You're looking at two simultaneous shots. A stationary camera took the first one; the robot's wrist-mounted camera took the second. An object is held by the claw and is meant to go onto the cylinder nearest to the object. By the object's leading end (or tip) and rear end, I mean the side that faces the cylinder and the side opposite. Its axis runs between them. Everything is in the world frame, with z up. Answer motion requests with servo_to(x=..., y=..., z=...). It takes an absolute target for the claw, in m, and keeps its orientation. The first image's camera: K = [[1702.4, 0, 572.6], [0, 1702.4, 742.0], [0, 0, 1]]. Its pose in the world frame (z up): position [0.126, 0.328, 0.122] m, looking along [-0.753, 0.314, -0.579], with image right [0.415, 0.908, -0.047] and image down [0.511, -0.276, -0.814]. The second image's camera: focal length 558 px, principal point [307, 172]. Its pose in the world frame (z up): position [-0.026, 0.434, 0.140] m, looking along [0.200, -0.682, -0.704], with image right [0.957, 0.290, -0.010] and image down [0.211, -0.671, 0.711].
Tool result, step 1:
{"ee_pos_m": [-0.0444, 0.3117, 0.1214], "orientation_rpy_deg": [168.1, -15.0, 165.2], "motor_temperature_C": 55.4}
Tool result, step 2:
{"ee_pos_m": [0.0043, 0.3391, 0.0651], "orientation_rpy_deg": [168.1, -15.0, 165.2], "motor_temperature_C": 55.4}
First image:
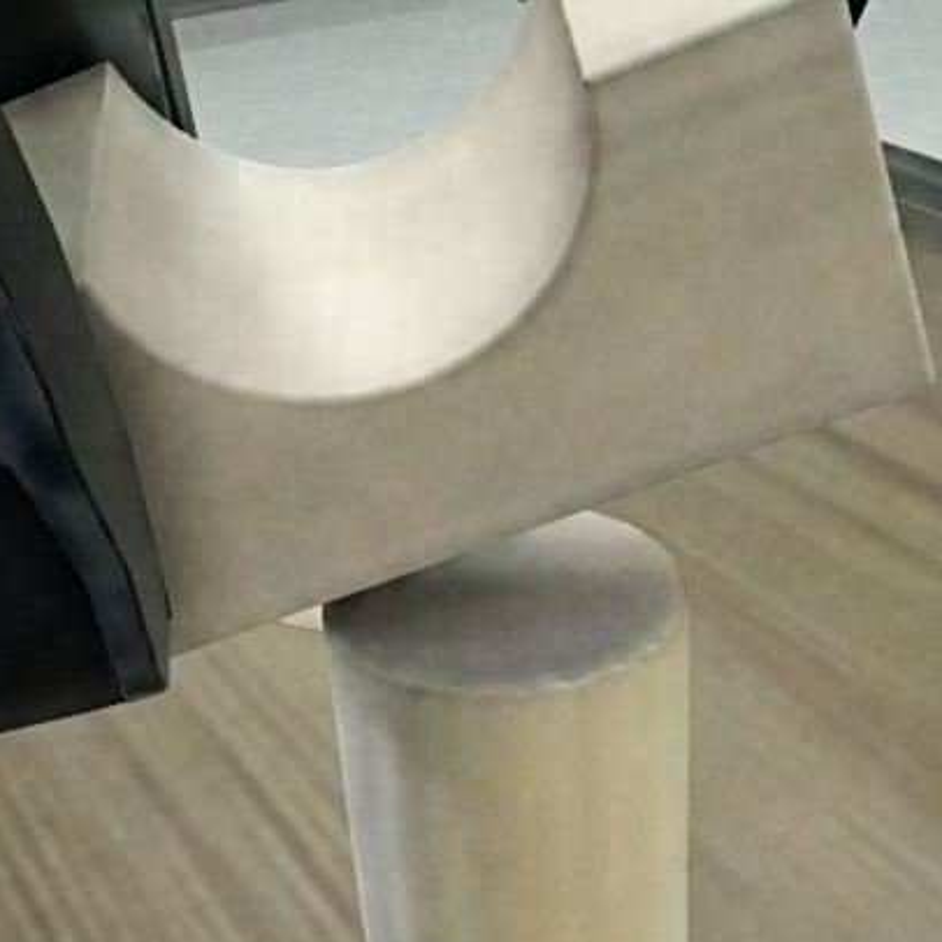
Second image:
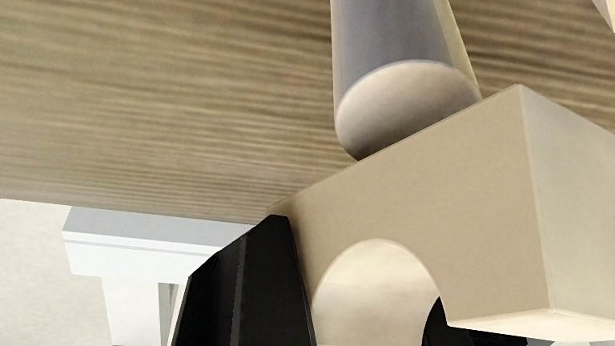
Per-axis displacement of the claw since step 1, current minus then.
[0.0487, 0.0274, -0.0563]

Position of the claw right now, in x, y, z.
[0.0043, 0.3391, 0.0651]

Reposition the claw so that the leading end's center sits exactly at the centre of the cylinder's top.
servo_to(x=0.0038, y=0.3395, z=0.0502)
